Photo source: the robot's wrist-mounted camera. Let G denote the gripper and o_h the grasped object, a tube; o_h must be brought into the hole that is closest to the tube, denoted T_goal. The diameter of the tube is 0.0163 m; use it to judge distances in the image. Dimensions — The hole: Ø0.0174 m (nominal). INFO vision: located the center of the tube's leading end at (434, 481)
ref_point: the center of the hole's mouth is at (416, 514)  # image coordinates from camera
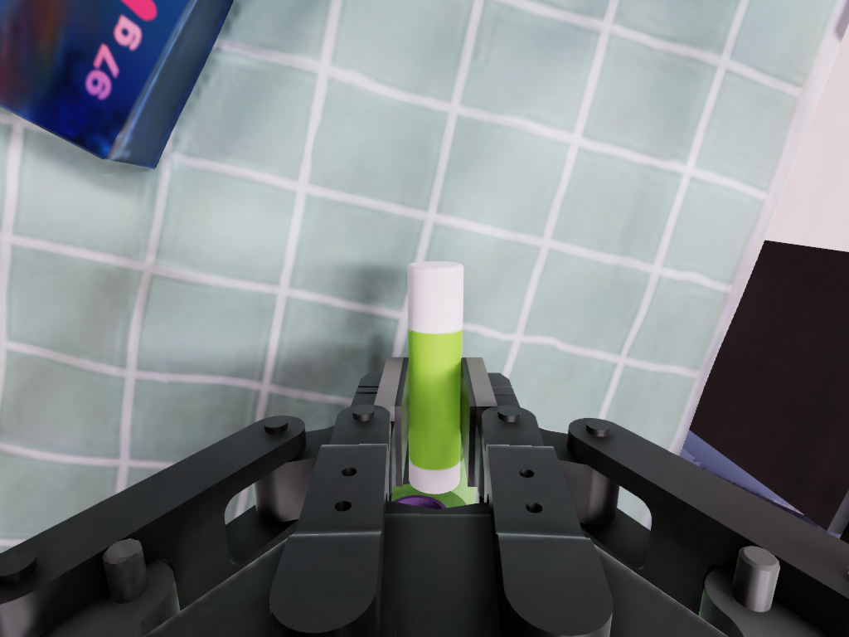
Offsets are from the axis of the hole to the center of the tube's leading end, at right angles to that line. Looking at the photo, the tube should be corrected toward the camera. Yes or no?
Yes

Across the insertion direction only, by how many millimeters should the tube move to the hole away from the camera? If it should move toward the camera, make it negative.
-7 mm

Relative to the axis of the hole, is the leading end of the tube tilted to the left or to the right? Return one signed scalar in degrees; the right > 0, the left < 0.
0

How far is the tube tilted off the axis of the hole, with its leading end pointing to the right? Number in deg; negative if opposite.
0

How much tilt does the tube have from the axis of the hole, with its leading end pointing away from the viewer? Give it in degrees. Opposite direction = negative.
-2

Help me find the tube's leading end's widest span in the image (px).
51 px

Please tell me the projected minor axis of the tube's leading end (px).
27 px

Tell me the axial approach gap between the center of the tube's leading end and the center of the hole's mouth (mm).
7 mm

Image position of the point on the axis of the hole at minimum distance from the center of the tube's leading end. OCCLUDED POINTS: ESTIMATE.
(416, 493)

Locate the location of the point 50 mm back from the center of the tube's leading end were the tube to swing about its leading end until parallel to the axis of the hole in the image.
(435, 331)

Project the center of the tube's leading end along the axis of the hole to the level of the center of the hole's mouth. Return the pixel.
(434, 501)
